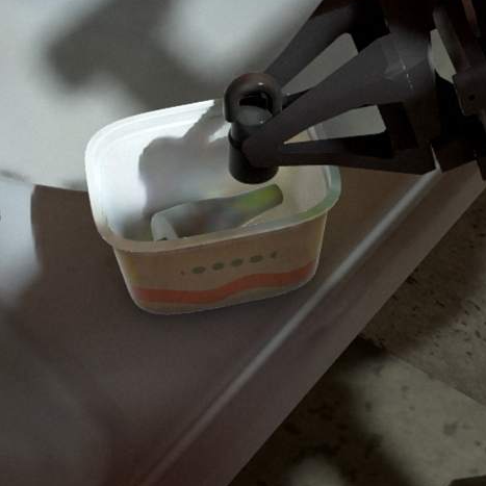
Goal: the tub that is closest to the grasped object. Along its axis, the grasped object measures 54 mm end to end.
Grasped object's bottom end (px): (253, 167)
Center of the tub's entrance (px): (209, 166)
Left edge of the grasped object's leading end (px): (228, 169)
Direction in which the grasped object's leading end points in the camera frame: [0.07, 0.58, 0.81]
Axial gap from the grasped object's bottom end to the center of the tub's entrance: 2.3 mm
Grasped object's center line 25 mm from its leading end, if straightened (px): (252, 126)
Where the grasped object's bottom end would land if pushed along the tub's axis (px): (253, 171)
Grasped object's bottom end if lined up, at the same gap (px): (208, 162)

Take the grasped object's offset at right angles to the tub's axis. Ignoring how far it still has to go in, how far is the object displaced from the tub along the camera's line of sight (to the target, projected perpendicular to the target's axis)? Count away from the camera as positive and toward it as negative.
-5.4 mm

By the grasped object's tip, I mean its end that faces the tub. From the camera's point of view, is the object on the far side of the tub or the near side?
The near side

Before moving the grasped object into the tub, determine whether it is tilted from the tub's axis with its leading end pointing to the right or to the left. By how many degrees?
0.9° left
